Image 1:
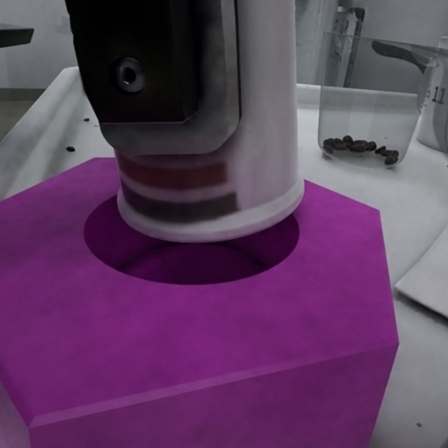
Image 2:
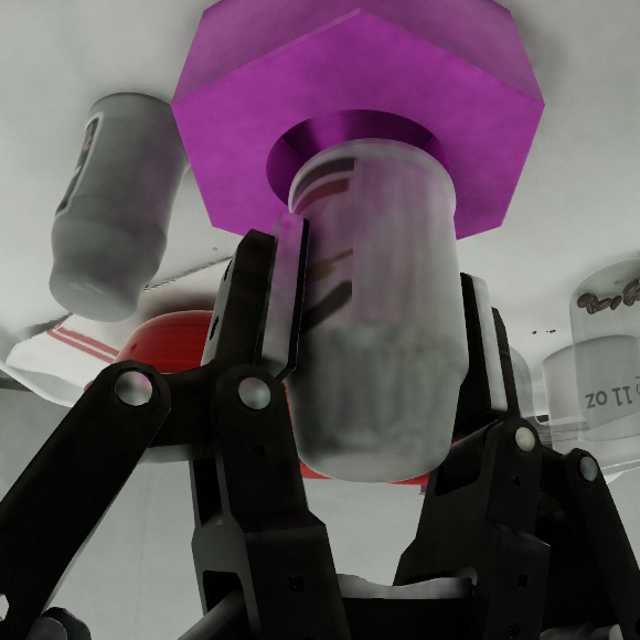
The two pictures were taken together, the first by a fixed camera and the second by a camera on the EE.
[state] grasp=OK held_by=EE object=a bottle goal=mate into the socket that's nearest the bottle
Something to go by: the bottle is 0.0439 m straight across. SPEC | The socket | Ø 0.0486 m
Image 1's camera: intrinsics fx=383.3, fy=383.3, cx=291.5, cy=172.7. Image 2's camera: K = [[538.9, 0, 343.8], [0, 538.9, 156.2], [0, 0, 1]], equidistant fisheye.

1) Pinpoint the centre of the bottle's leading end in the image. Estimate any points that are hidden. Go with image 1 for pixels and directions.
(215, 192)
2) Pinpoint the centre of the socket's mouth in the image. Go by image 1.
(198, 220)
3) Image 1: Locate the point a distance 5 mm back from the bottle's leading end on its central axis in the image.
(213, 174)
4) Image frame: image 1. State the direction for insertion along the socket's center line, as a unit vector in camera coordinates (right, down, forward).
[-0.13, 0.93, 0.35]
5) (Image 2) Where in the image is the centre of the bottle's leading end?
(372, 201)
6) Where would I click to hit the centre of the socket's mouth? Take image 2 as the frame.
(357, 175)
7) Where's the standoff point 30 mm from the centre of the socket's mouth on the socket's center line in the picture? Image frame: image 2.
(358, 276)
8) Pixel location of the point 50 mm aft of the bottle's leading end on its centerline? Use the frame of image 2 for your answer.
(373, 372)
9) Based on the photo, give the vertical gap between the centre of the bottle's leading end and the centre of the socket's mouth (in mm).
5.3 mm
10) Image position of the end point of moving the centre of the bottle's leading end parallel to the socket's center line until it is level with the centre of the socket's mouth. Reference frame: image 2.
(371, 185)
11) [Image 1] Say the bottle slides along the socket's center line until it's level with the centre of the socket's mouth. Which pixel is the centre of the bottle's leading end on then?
(214, 211)
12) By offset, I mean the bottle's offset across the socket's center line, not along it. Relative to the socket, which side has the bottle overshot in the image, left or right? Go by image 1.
Right
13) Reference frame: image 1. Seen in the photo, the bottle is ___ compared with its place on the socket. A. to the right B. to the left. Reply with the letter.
A
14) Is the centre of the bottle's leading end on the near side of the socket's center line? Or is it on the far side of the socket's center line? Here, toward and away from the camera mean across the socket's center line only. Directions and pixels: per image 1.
far side
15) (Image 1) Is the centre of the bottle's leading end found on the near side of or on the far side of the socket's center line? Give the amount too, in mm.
far side, 4.5 mm
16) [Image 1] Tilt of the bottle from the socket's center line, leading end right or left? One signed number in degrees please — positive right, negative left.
8
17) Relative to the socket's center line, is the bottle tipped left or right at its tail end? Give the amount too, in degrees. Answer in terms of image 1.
left, 8°
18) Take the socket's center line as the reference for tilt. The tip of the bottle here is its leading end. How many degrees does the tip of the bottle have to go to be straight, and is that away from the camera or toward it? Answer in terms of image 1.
3°, toward the camera
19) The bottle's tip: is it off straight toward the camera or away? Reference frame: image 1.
Away, by 3°.
